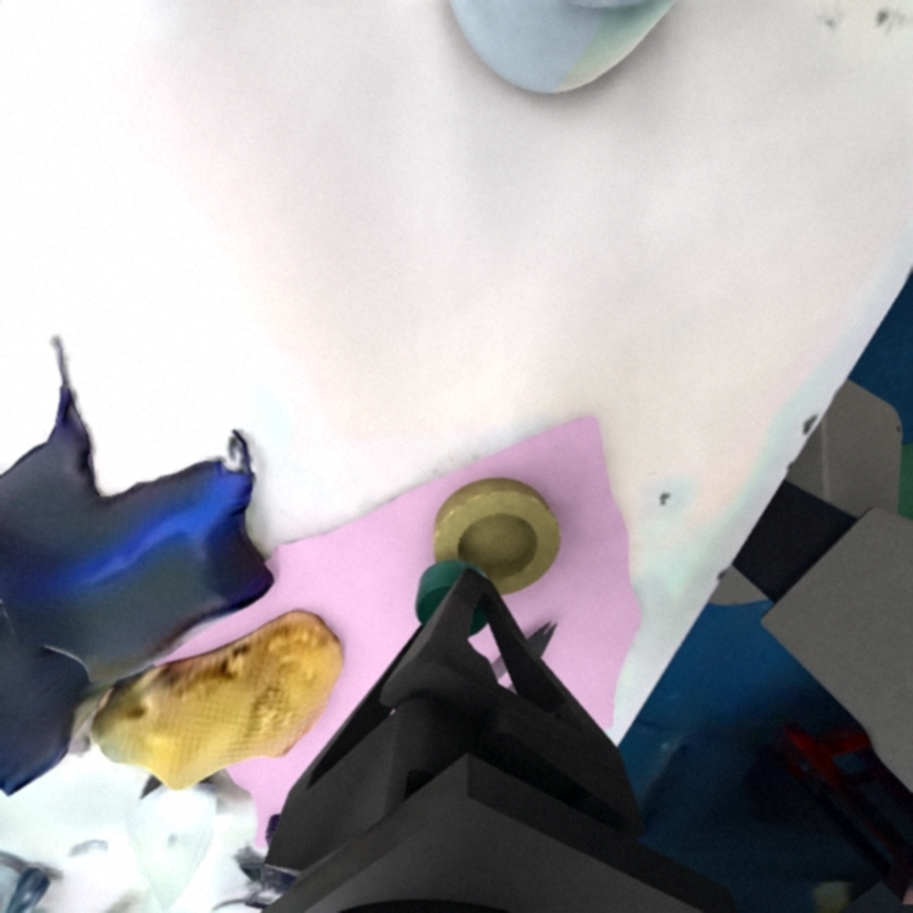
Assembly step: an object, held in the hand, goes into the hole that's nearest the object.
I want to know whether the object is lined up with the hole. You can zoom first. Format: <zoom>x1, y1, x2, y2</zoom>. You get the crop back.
<zoom>280, 460, 560, 740</zoom>
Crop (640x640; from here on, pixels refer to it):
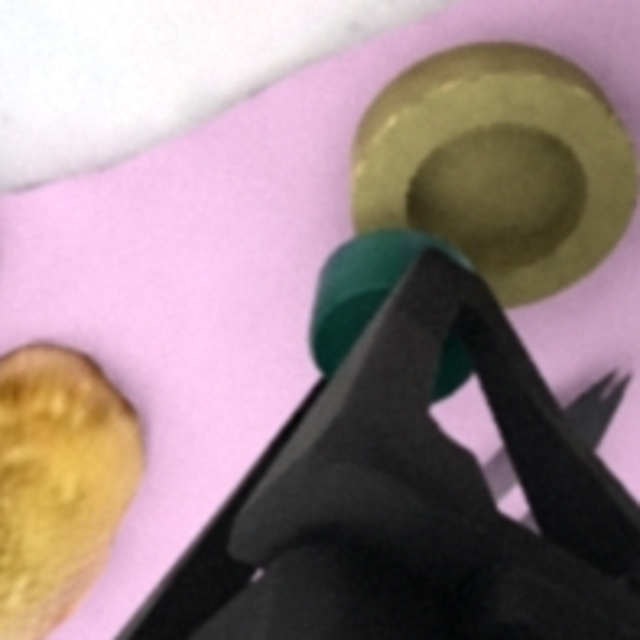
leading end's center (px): (397, 294)
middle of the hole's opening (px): (497, 201)
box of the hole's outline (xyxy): [404, 123, 587, 274]
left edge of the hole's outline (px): (406, 219)
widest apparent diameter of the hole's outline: 185 px
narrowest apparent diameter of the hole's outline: 148 px
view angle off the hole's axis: 39.1°
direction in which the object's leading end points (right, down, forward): [0.03, -0.41, 0.91]
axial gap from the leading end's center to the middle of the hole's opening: 4.7 mm
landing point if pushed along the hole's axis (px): (396, 278)
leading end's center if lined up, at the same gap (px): (501, 216)

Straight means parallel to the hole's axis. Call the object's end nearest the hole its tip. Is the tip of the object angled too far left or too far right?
Too far right

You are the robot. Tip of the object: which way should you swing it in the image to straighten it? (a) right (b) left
b

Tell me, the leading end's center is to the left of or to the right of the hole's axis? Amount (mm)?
23.5 mm left

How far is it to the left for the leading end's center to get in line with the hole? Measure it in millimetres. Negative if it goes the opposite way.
-23.5

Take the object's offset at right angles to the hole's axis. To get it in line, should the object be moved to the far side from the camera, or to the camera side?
To the camera side, 15.0 mm.

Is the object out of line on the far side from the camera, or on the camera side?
On the far side from the camera, 15.0 mm.
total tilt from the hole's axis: 6.3°
